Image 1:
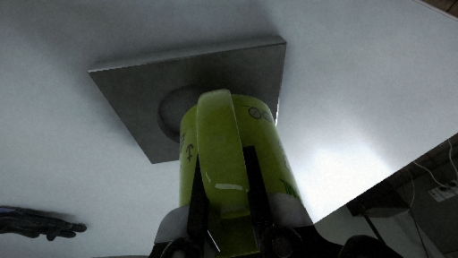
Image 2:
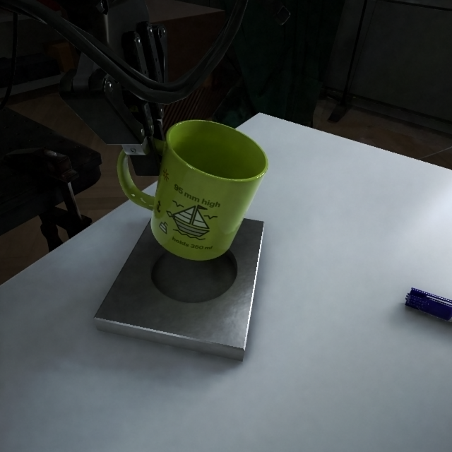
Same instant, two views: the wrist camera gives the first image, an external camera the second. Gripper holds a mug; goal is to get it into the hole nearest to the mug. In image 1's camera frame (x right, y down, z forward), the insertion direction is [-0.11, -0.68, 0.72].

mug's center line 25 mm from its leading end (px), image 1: [230, 150]
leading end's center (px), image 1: [226, 126]
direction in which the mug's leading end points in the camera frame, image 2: [-0.29, 0.69, 0.67]
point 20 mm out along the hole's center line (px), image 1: [198, 133]
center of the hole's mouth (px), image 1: [199, 120]
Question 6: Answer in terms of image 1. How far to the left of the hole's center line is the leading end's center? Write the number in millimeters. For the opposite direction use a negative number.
-26.9
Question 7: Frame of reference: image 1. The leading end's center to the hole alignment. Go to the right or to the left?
left
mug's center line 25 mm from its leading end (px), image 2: [198, 209]
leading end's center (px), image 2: [192, 227]
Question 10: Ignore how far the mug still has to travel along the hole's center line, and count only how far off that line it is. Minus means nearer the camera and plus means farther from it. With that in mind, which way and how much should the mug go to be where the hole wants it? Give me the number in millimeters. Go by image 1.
+12.1 mm
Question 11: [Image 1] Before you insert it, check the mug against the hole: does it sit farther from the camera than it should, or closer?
Closer
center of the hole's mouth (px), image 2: [194, 266]
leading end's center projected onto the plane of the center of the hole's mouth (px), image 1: [224, 110]
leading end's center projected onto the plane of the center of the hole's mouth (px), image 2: [193, 244]
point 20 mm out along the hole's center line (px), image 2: [194, 252]
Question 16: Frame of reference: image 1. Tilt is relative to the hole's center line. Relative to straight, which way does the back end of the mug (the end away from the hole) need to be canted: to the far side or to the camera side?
Camera side
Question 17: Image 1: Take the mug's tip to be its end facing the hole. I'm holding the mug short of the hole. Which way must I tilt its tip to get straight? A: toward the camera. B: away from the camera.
B
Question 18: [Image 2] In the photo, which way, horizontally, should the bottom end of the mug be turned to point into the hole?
Right
